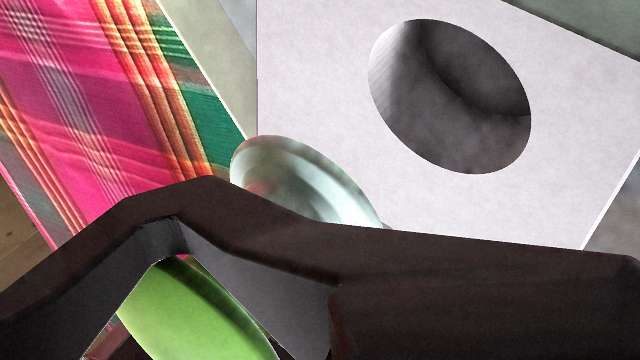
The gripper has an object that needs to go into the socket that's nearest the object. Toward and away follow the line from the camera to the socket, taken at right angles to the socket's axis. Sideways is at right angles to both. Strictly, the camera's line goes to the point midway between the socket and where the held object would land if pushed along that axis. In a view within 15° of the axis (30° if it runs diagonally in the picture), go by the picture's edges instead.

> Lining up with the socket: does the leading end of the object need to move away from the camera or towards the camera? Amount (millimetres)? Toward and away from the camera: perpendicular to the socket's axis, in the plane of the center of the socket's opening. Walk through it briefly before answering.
Leading end at (308, 208), socket at (444, 101)
Gap along the axis ≈ 31.9 mm
Pushed straight in, it lands at (407, 104)
Its miss has a component of 26.9 px away from the camera
Scale that way ≈ 3.74 px/mm
Offset = 26.9 / 3.74 = 7.2 mm
Answer: towards, 7.2 mm
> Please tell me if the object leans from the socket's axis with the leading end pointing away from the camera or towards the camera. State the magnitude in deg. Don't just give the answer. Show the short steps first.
If it were straight, the object would be seen about 59° from end-on
It's seen about 59° from end-on
Its tail end leans 59 - 59 = 0°
Answer: 0°
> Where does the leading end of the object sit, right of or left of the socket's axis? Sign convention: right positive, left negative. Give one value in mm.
-4.7
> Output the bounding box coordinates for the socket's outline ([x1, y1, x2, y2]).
[367, 18, 530, 174]
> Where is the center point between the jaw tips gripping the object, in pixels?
(208, 297)
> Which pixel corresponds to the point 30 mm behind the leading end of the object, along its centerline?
(186, 340)
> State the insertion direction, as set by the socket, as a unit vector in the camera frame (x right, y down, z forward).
[0.58, -0.60, 0.55]
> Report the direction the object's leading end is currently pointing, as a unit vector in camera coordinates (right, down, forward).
[0.57, -0.60, 0.55]
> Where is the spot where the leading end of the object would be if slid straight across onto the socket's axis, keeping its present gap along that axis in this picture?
(346, 211)
